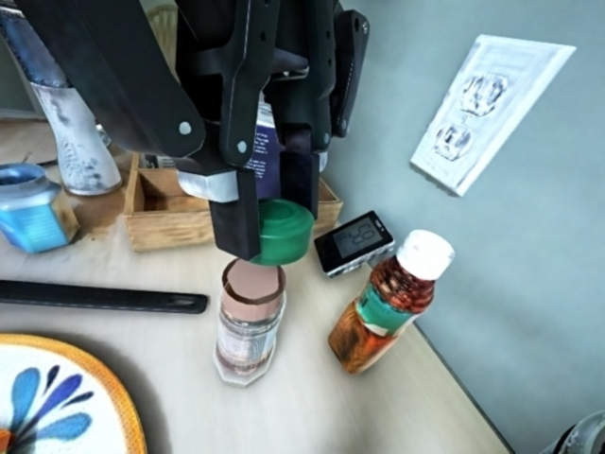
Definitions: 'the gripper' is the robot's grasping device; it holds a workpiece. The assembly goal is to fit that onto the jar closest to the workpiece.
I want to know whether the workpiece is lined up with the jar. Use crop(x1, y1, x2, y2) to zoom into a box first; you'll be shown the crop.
crop(240, 170, 370, 300)
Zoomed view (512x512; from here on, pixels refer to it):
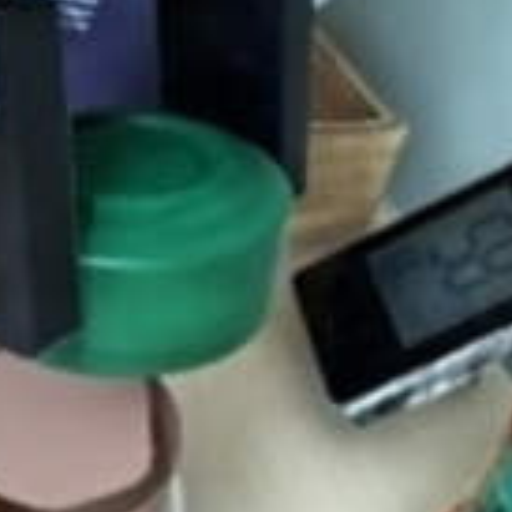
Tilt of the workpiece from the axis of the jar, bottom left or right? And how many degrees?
Right, 6.0 deg
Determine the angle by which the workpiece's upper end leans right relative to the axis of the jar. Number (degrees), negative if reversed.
-6.0
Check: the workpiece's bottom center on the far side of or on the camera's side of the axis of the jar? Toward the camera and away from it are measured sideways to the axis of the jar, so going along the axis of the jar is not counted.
Far side
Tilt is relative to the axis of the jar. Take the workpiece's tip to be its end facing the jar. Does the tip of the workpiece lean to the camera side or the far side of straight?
It leans to the camera side, by 9.8°.
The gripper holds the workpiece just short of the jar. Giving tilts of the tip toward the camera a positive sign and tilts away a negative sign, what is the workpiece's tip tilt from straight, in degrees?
+9.8°
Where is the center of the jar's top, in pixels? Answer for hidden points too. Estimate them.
[57, 417]
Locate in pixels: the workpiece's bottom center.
[122, 283]
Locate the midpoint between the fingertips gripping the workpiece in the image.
[127, 257]
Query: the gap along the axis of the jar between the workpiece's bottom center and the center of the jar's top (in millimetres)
23.1 mm
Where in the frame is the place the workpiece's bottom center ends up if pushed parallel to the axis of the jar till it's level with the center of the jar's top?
[101, 397]
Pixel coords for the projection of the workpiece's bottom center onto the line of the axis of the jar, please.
[73, 301]
